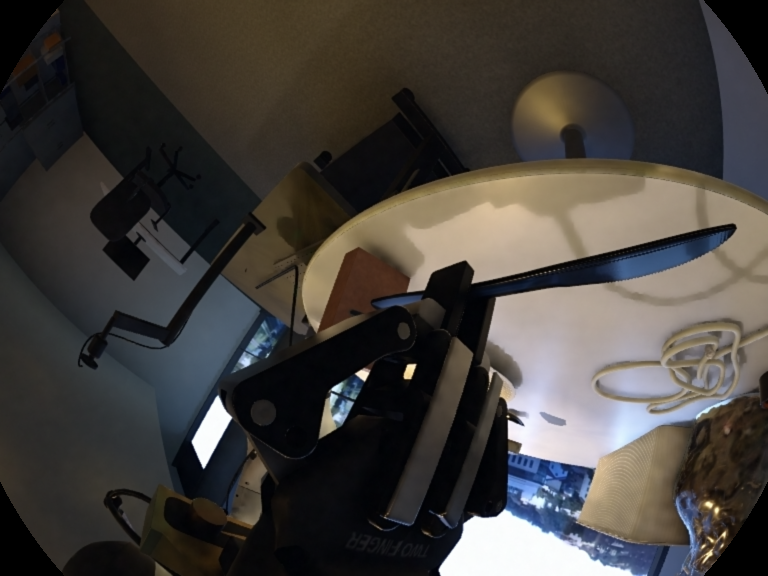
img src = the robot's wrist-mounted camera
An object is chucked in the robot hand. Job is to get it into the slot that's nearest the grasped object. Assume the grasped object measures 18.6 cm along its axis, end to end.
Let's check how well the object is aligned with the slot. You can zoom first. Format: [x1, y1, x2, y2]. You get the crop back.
[320, 240, 430, 350]
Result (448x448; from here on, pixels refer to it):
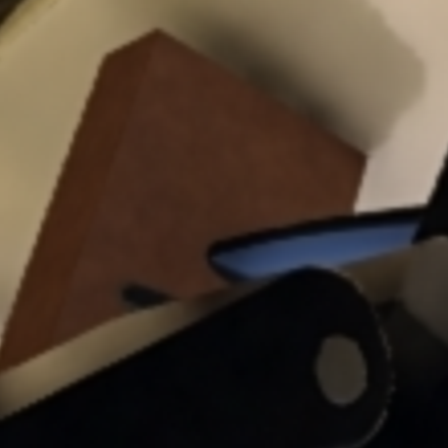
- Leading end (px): (231, 277)
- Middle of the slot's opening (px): (176, 318)
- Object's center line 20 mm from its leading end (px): (310, 264)
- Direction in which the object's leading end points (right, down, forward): [-0.59, 0.15, 0.79]
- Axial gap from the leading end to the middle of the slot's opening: 22 mm
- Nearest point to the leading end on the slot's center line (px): (250, 308)
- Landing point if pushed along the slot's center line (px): (158, 289)
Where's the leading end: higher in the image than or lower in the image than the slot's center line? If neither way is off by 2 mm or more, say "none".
Higher
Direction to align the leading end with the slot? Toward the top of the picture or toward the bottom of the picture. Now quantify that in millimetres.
Down, 5 mm
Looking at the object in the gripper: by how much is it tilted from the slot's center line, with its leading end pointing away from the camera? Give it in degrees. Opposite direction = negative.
0
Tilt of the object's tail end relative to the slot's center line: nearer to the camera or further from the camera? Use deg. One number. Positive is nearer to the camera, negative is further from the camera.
0
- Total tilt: 1°
